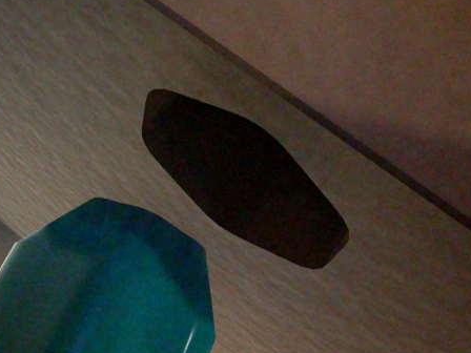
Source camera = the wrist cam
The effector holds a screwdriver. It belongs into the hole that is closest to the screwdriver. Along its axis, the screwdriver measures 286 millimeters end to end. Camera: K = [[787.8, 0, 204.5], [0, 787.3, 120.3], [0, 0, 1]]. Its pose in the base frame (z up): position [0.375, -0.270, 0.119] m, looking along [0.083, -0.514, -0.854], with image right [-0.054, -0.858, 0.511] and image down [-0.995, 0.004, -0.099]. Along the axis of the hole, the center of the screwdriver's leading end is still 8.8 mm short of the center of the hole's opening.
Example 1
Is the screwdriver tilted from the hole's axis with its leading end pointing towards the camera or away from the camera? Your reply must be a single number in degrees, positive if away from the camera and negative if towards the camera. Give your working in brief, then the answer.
If it were straight, the screwdriver would be seen about 73° from end-on
It's seen about 73° from end-on
Its back end leans 73 - 73 = 0°
So: 0

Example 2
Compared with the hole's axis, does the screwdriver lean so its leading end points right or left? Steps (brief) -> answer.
Leading end at [151, 222]
10 mm back along its center line: [103, 320]
If it were straight, that would be at [82, 305]
The difference has a component of 25.6 px right
At about 11.22 px/mm, that's 25.6 / 11.22 = 2.3 mm
Its back end leans asin(2.3 / 10) = 13° that way, so its leading end points left
So: Left

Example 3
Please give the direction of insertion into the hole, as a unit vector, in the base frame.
[0.69, -0.73, 0.00]

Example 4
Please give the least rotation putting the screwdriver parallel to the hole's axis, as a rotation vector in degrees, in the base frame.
[-3, -3, -12]

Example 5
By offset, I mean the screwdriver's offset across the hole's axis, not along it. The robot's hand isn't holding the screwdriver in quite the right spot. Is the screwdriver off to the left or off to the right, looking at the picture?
It's off to the left.

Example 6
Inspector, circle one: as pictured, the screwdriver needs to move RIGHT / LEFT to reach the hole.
Right

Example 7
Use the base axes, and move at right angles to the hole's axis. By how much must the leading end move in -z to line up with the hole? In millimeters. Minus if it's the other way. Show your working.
Move right ≈ 4.0 mm, along [-0.67, -0.63, 0.38]
Move away from the camera ≈ 0.1 mm, along [-0.28, -0.26, -0.92]
z: 4.0 × 0.38 + 0.1 × -0.92 = 1.4 mm
So: -1.4

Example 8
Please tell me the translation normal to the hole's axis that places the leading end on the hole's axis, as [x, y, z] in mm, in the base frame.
[-2.7, -2.6, 1.4]
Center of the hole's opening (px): [237, 183]
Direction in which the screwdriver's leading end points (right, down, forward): [0.40, -0.81, 0.42]
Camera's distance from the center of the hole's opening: 7.9 cm
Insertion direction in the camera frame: [0.59, -0.68, 0.43]
